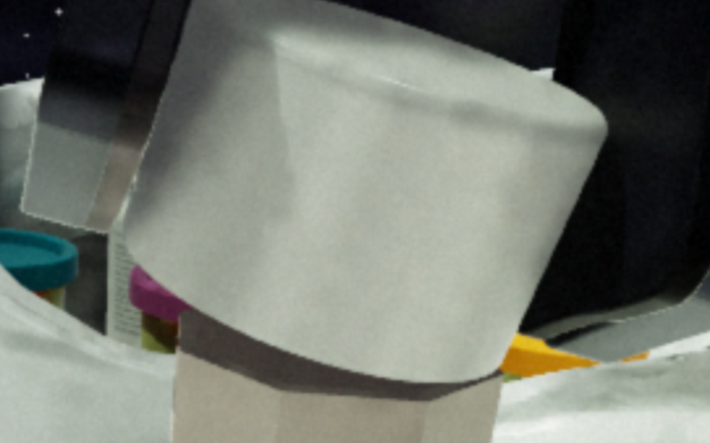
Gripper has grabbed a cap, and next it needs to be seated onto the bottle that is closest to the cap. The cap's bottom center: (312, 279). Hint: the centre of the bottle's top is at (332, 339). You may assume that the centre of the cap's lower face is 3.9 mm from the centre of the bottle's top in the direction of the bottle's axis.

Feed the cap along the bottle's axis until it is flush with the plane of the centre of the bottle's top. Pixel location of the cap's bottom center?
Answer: (306, 328)

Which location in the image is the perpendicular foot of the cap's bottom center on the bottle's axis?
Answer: (339, 288)

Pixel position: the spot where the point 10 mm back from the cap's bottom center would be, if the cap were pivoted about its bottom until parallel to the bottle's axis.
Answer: (328, 146)

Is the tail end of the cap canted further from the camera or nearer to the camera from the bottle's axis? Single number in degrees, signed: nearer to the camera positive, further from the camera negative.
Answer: 5

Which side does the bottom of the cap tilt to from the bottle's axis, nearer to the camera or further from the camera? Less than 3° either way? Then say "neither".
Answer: Further

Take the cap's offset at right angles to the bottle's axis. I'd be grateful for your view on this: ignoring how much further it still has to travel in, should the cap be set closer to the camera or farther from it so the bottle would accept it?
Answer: closer

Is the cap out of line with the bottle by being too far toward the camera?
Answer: No

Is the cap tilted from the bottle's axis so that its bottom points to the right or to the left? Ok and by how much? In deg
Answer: 13° left

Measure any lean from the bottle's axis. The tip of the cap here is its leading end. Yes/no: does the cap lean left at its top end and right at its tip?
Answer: no
